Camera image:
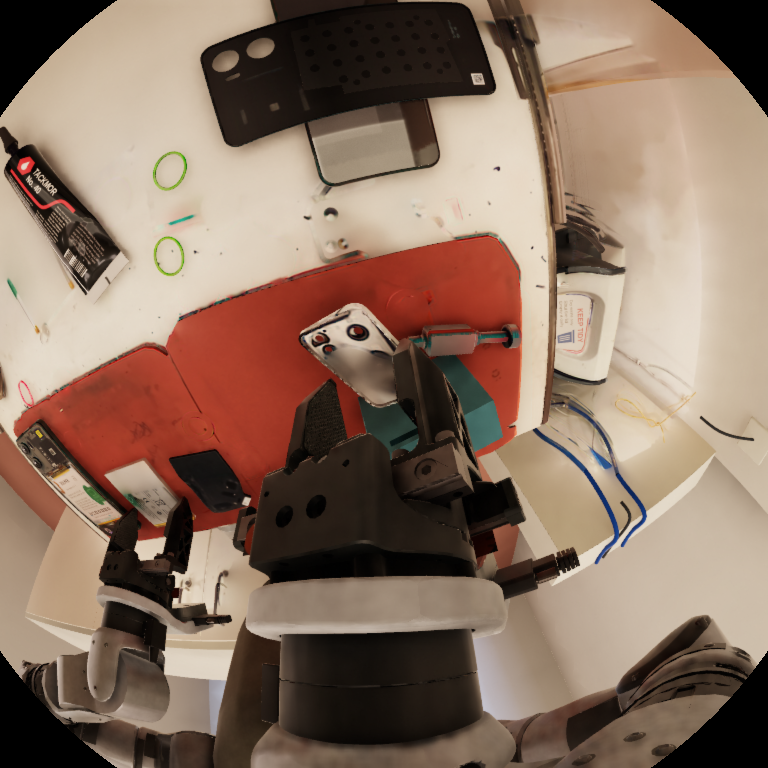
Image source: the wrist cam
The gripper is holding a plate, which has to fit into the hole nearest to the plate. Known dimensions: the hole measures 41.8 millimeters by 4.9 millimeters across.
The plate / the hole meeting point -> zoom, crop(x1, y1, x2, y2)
crop(290, 210, 550, 470)
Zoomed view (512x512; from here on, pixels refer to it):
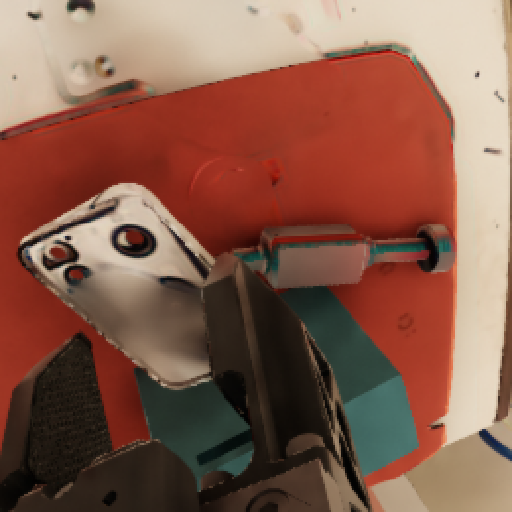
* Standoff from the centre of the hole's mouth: 24.9 mm

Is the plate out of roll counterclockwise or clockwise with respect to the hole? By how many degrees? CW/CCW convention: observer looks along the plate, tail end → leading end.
26.4 degrees clockwise

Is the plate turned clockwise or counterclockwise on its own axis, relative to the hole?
Clockwise

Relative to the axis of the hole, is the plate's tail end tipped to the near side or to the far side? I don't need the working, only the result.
Near side

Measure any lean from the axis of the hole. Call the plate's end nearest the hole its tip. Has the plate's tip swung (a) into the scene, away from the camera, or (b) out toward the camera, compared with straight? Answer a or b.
a

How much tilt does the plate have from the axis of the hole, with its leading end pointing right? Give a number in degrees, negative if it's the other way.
14.0

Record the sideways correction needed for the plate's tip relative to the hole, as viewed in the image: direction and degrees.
Left, 14.0°
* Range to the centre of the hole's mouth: 18.7 cm

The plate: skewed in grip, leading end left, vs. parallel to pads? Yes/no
No
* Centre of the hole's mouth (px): (260, 429)
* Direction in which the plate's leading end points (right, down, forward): [0.60, 0.57, 0.57]
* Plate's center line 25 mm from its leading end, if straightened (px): (190, 299)

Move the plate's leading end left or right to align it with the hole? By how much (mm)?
0.5 mm right
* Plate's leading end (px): (228, 370)

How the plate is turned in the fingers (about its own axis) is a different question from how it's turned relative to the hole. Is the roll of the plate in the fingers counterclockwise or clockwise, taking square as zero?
Clockwise
